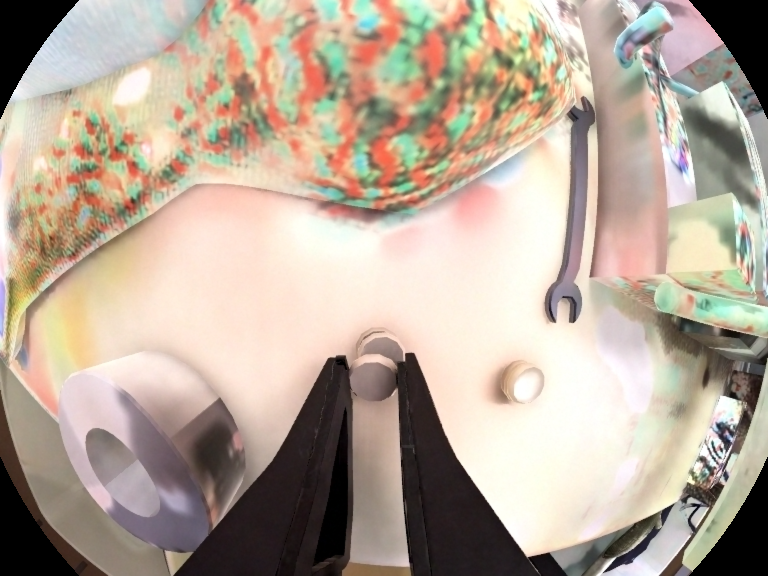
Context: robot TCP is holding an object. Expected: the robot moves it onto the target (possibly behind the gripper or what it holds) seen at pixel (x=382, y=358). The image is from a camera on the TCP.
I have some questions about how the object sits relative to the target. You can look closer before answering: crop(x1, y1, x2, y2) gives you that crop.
crop(290, 300, 430, 440)
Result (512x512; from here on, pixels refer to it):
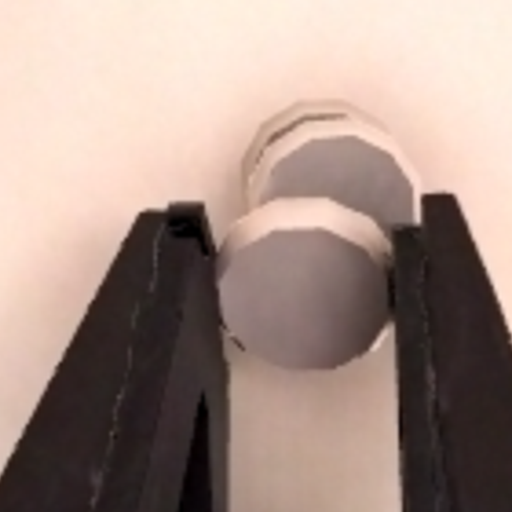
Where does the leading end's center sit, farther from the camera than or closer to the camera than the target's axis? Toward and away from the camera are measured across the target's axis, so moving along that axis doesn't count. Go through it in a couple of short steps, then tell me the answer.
Leading end at (307, 275), target at (337, 212)
Gap along the axis ≈ 4.4 mm
Pushed straight on, it lands at (304, 261)
Its miss has a component of 39.2 px farther from the camera
Scale that way ≈ 10.63 px/mm
Offset = 39.2 / 10.63 = 3.7 mm
Answer: Farther
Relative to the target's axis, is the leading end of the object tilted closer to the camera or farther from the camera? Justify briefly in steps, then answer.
Leading end at (307, 275)
10 mm back along its center line: (300, 338)
If it were straight, that would be at (315, 313)
The difference has a component of 22.0 px farther from the camera
At about 11.96 px/mm, that's 22.0 / 11.96 = 1.8 mm
Its back end leans asin(1.8 / 10) = 10° that way, so its leading end points closer to the camera
Answer: Closer
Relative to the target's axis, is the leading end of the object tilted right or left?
Right
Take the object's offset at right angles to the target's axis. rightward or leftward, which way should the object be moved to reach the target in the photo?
rightward
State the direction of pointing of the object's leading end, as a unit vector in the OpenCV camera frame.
[0.02, -0.22, 0.98]
